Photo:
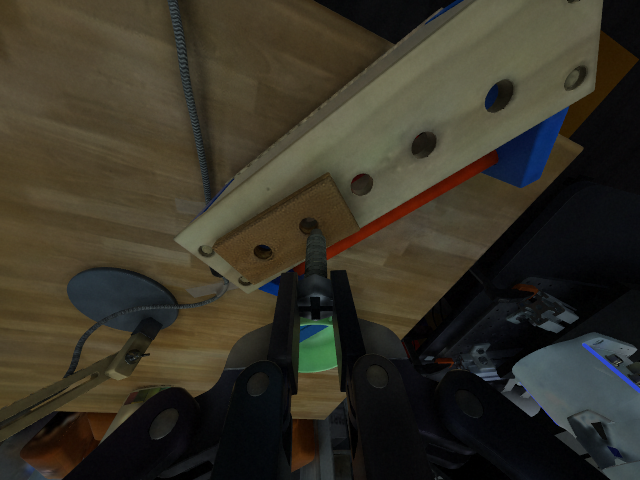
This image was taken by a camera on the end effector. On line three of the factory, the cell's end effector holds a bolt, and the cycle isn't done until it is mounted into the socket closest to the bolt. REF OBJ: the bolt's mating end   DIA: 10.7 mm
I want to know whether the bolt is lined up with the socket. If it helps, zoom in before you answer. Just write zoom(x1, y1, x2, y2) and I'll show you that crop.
zoom(270, 190, 370, 290)
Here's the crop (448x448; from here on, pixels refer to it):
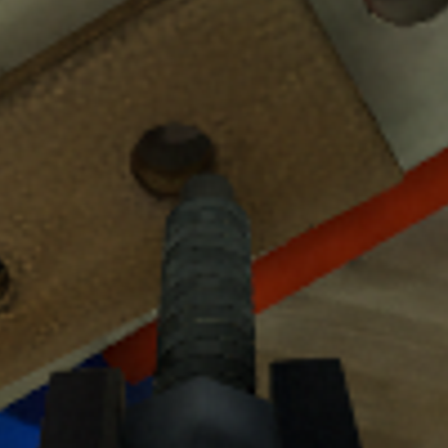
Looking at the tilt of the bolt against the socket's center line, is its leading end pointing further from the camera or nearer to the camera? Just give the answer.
nearer
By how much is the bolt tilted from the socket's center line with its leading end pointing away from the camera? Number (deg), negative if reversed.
-5.0
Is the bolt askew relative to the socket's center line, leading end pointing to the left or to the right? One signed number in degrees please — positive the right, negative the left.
3.9
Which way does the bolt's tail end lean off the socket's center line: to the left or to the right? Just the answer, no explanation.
left
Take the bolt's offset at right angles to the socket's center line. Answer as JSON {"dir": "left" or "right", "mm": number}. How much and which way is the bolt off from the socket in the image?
{"dir": "right", "mm": 4.2}
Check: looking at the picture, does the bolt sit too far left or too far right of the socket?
Too far right
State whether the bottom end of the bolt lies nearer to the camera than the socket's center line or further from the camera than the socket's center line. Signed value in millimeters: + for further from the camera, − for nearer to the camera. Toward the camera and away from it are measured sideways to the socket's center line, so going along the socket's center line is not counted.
0.4
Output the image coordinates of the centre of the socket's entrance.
(174, 163)
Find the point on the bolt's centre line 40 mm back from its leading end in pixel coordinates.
(204, 432)
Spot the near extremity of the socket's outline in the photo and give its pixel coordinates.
(170, 124)
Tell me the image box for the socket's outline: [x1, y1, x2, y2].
[130, 124, 217, 200]
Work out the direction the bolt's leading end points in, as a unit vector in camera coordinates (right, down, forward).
[-0.01, -0.63, 0.78]
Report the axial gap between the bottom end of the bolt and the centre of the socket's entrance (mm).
7.9 mm
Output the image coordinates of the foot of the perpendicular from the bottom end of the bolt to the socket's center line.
(175, 193)
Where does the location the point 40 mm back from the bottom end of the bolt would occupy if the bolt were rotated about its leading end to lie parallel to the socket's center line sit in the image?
(230, 407)
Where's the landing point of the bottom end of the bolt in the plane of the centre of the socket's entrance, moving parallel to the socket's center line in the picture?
(204, 163)
